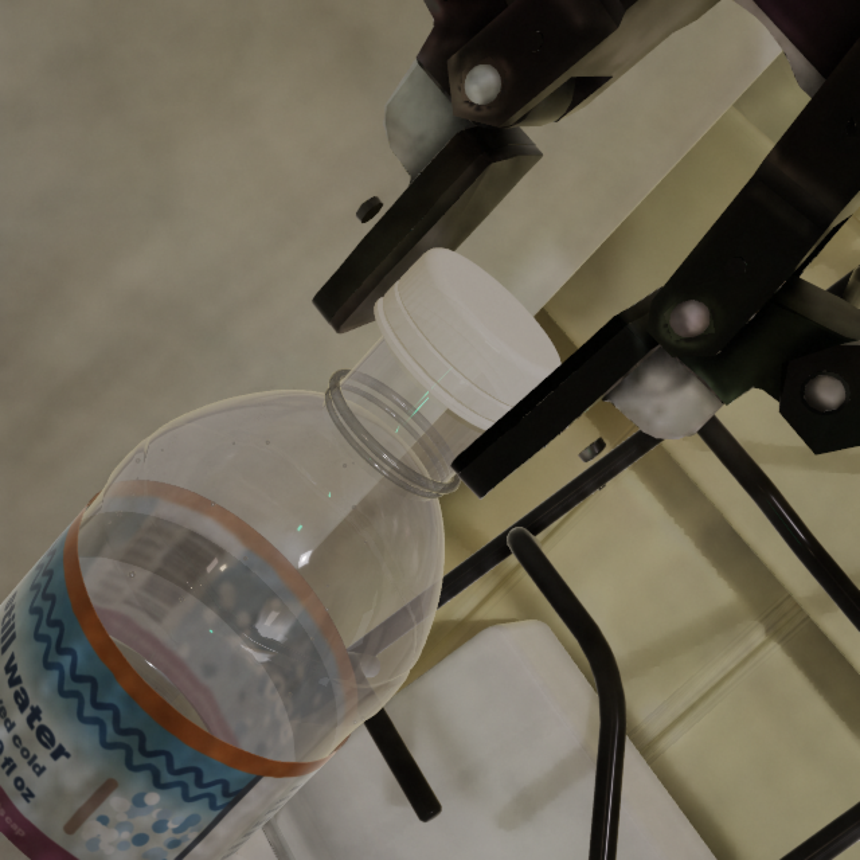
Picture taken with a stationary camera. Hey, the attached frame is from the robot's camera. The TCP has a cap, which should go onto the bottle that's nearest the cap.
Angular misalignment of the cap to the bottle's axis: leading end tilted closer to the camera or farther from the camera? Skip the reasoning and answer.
farther
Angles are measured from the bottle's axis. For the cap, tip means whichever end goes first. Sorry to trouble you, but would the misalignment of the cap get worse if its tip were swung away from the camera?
Yes
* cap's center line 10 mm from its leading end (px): (488, 320)
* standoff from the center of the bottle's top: 16 mm
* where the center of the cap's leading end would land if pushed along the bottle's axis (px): (377, 438)
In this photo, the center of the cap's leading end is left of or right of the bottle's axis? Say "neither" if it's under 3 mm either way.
neither
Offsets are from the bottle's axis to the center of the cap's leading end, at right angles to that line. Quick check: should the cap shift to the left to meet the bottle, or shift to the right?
It should shift to the right.
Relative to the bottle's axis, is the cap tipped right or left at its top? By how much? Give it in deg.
1 degree right
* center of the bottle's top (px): (399, 425)
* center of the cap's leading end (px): (444, 365)
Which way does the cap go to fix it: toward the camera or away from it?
Away from the camera, 12 mm.
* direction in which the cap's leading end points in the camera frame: [-0.66, 0.66, 0.35]
